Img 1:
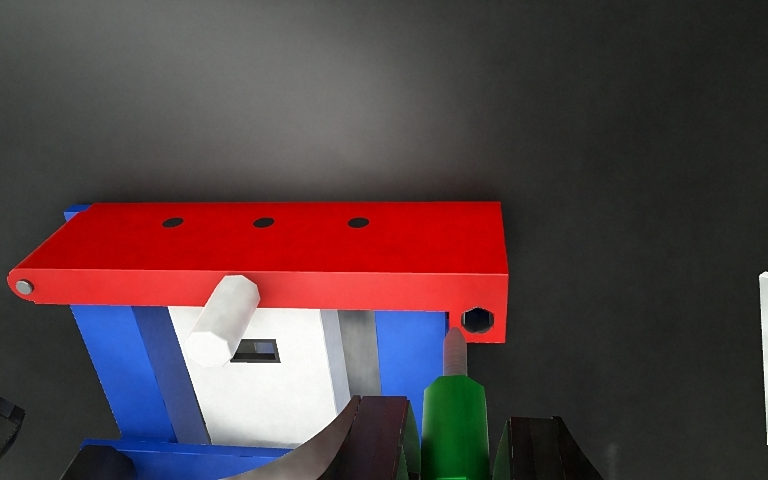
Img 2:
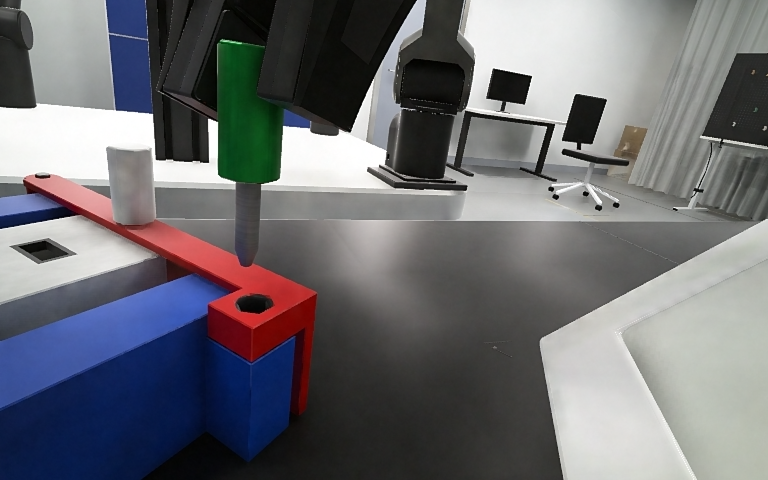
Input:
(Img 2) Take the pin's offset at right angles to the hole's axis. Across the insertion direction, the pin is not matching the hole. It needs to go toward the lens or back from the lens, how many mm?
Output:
Toward the lens, 6.4 mm.

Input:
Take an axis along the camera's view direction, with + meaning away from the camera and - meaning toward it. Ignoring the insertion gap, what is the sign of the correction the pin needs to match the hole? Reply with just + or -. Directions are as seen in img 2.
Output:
-

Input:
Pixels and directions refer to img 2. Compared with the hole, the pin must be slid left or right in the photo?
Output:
Right
